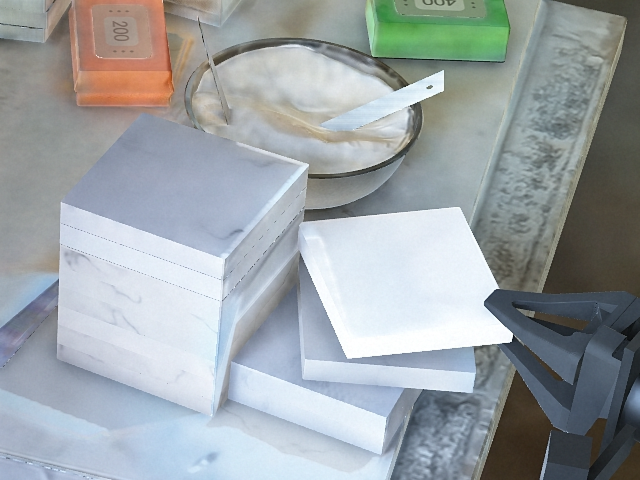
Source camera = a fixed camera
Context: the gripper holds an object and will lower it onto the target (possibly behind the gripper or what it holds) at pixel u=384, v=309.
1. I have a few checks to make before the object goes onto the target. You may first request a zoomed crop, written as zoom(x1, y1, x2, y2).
zoom(200, 60, 570, 430)
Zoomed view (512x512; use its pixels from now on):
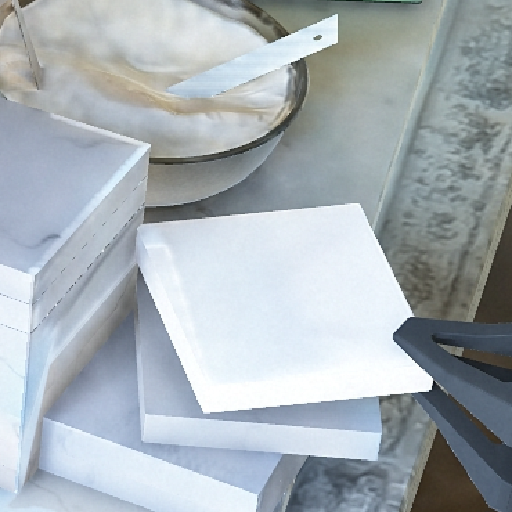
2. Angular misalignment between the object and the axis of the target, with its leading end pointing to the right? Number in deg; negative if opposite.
-1
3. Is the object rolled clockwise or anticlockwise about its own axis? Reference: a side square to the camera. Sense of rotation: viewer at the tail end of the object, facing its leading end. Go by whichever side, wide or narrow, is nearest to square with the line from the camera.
Anticlockwise
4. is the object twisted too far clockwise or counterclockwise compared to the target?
counterclockwise
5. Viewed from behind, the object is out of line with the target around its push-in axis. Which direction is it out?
Counterclockwise
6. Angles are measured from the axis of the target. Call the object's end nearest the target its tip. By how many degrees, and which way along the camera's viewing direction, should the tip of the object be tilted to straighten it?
4° toward the camera
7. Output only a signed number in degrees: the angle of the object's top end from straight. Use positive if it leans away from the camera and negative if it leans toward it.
-4
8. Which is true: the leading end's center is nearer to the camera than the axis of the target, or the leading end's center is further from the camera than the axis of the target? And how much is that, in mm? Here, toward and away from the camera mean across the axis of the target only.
2 mm further
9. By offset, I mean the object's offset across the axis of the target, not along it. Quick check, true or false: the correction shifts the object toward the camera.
True
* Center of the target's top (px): (255,345)
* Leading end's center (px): (279,319)
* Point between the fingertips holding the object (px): (397,341)
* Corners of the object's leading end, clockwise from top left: (133,251), (354,227), (431,389), (199,418)
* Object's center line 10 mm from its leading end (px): (282,301)
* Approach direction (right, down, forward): [-0.09, 0.79, 0.61]
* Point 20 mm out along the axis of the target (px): (260,307)
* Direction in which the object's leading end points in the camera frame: [-0.10, 0.75, 0.66]
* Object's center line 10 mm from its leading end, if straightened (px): (282,300)
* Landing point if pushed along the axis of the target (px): (276,344)
